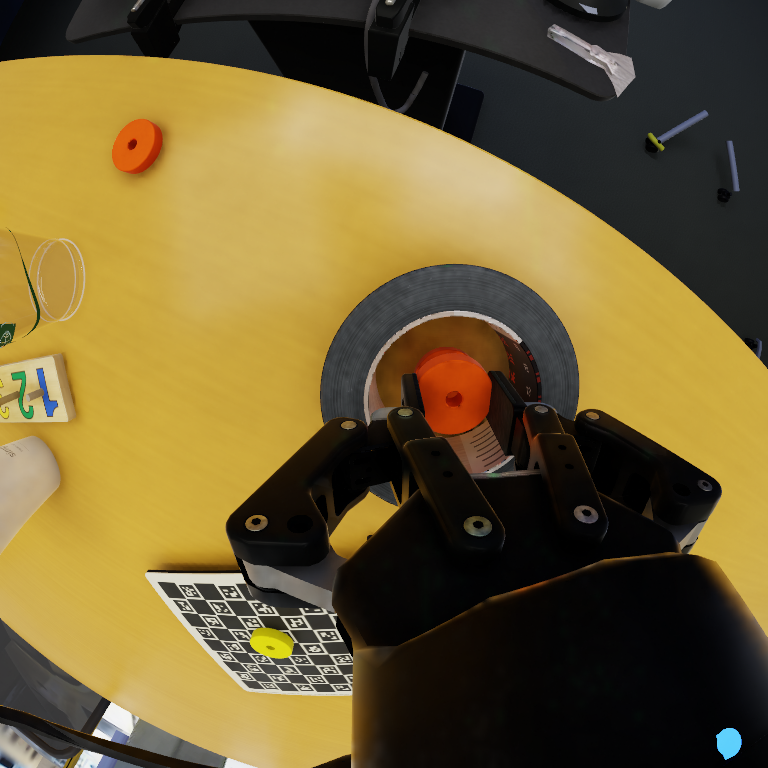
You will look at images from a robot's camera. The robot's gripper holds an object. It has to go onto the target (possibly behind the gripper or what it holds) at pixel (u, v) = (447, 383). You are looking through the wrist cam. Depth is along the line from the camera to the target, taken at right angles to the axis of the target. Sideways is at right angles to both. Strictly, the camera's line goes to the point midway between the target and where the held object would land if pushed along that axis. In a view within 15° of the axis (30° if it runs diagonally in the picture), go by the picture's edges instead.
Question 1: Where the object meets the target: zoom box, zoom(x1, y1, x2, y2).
zoom(320, 300, 500, 480)
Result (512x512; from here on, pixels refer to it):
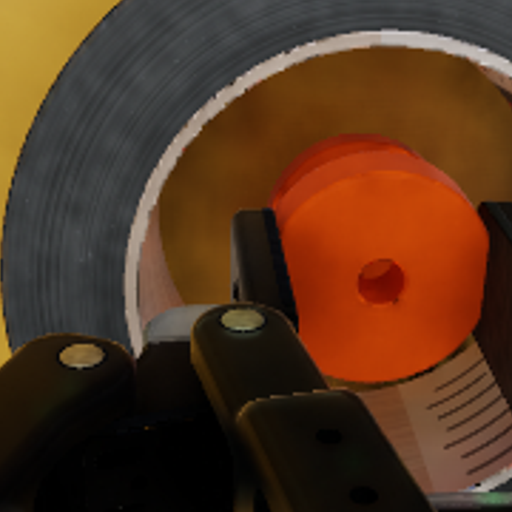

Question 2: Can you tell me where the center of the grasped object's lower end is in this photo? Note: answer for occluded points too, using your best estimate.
(370, 255)

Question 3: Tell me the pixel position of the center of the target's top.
(363, 236)

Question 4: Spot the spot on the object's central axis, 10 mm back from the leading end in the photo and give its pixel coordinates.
(381, 283)

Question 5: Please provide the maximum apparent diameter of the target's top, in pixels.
193 px

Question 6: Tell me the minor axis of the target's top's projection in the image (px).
183 px

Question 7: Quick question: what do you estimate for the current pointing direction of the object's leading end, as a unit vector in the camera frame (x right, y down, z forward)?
[-0.01, -0.41, 0.91]

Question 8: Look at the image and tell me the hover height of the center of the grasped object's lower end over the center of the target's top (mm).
28 mm

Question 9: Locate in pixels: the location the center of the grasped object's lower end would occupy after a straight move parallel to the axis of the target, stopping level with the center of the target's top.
(351, 212)

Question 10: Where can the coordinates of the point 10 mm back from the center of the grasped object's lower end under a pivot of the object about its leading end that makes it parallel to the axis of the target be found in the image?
(378, 274)

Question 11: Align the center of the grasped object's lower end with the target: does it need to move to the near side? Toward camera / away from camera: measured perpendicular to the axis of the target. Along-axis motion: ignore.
No

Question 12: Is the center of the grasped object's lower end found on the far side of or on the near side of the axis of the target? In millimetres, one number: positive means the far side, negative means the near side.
-5

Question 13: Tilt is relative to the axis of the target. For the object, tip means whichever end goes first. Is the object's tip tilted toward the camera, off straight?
Yes.

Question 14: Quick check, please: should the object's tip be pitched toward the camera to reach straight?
No
